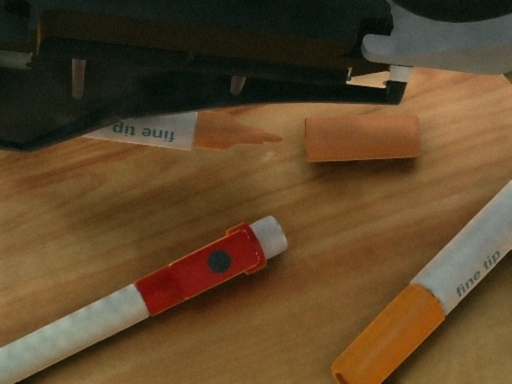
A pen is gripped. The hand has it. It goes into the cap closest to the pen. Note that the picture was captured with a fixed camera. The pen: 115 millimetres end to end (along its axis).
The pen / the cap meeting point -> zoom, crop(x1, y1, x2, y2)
crop(170, 40, 330, 200)
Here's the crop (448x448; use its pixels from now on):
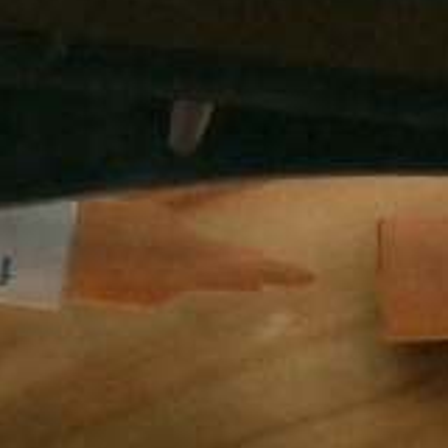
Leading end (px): (313, 278)
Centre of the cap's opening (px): (381, 278)
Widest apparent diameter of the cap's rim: 110 px
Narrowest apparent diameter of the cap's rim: 6 px
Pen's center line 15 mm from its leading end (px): (161, 258)
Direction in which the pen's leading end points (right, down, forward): [0.99, 0.12, 0.07]
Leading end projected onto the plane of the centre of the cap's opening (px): (379, 275)

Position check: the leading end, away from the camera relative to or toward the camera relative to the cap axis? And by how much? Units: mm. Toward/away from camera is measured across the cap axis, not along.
Can't tell exactly from this view: probably between 14 mm toward and 8 mm away. I'd look again from closer, or from another side.

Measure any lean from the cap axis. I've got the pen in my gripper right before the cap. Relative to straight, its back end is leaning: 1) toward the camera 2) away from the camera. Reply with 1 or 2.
1

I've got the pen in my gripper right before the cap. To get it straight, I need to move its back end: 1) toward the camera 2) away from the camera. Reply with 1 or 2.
2
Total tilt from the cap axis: 13°
